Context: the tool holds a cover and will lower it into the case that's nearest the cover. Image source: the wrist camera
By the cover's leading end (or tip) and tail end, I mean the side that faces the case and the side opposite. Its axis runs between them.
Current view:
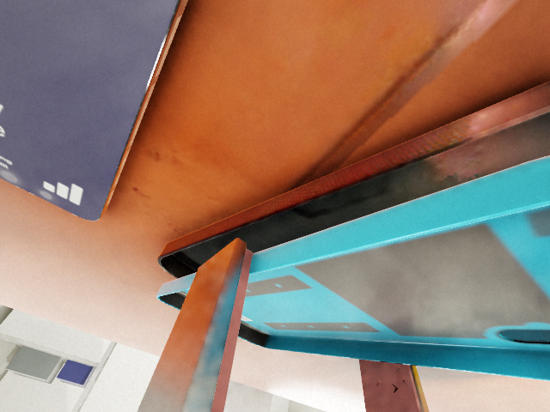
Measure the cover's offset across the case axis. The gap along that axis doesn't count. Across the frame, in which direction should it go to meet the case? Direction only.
right

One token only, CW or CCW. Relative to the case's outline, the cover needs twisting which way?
CW

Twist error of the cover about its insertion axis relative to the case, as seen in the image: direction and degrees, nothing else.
counterclockwise 11°

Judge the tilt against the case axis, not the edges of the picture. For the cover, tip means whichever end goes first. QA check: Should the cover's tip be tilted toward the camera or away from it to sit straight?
The tip should be tilted 6° away from the camera.

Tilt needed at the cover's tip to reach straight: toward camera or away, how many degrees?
Away, 6°

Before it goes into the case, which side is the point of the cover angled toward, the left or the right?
It's angled toward the right.

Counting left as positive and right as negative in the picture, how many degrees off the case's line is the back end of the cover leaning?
6°

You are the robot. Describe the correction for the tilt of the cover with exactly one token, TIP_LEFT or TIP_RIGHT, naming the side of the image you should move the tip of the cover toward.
TIP_LEFT
